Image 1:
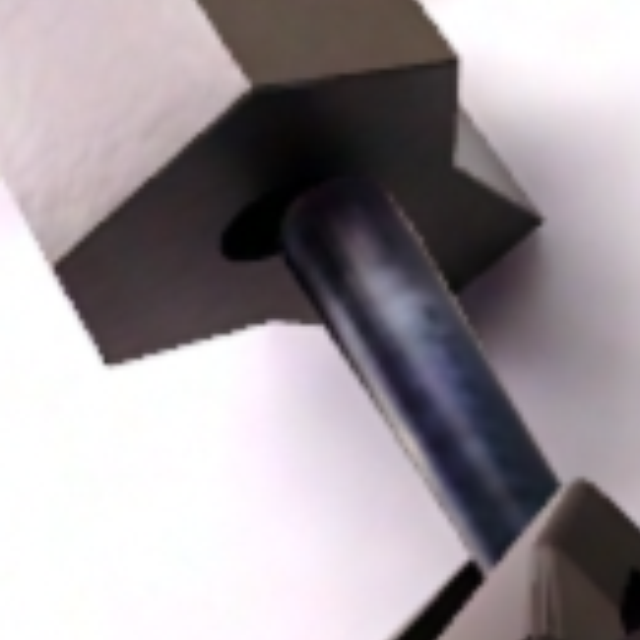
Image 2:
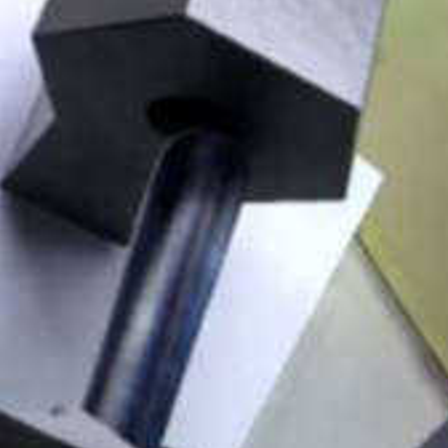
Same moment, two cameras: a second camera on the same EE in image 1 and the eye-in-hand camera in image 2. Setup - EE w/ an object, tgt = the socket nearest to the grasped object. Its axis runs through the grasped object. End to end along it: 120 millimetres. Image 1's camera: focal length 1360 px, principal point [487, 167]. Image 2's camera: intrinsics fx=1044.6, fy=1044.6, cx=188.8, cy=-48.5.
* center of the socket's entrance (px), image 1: [279, 221]
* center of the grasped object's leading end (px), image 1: [324, 206]
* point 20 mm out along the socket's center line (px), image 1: [358, 347]
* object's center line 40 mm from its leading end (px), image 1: [488, 471]
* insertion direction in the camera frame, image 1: [-0.54, -0.75, 0.39]
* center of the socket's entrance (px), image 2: [192, 123]
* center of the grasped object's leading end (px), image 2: [210, 148]
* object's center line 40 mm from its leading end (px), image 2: [134, 380]
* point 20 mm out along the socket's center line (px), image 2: [157, 232]
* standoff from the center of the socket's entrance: 1.3 mm
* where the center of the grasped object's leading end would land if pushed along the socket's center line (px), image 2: [212, 141]
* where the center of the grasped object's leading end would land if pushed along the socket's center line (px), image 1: [319, 198]
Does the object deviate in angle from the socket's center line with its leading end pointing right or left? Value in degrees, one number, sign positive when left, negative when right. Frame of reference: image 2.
-1
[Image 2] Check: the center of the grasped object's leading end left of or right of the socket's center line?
right
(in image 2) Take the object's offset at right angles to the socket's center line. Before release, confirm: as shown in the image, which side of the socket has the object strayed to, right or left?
Right
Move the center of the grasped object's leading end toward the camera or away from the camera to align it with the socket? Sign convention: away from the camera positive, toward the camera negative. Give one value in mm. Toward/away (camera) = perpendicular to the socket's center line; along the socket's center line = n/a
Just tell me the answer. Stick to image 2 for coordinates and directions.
-4.1
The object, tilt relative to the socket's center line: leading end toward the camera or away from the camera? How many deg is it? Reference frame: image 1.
0°
